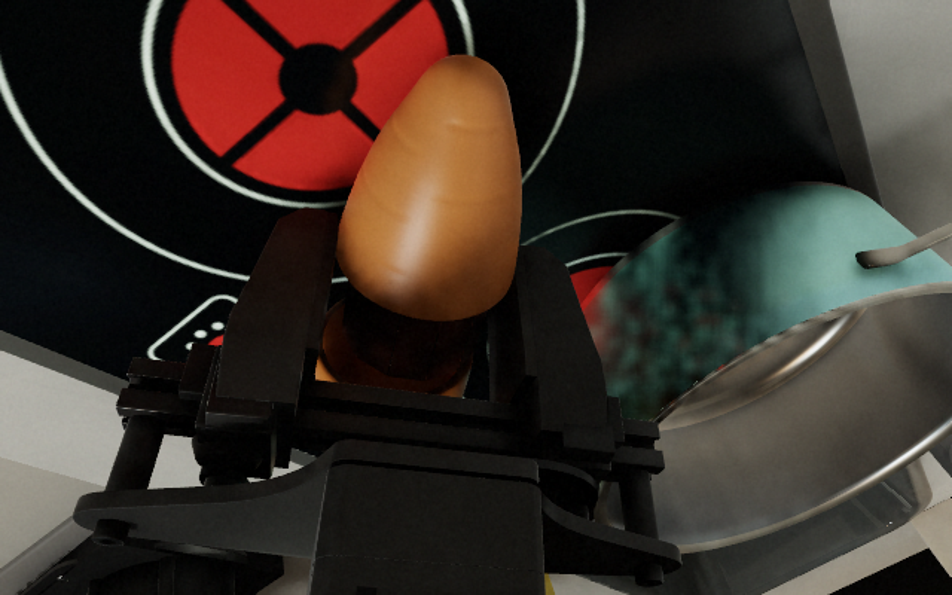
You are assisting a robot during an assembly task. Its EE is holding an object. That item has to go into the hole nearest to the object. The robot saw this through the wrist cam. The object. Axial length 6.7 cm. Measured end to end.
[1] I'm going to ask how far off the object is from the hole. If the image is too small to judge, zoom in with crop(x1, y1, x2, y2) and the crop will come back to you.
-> crop(180, 0, 730, 550)
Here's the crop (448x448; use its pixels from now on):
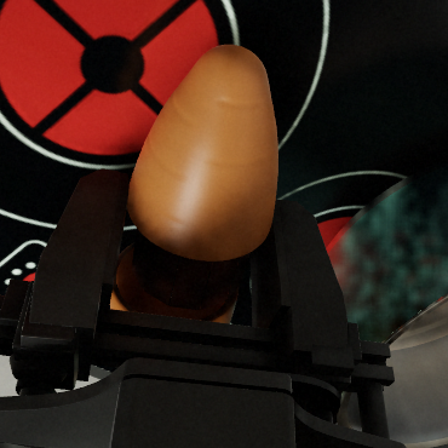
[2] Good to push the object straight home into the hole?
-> No. Swing the object's rear end 4.9° left, pivoting on its leading end. Move the object 3 mm left and 2 mm closer to the camera. Then push it straight in.
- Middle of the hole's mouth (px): (175, 276)
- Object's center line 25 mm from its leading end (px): (202, 201)
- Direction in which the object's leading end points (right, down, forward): [-0.23, 0.70, 0.67]
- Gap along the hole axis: 3 mm
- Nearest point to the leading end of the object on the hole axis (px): (176, 270)
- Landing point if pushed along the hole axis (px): (186, 273)
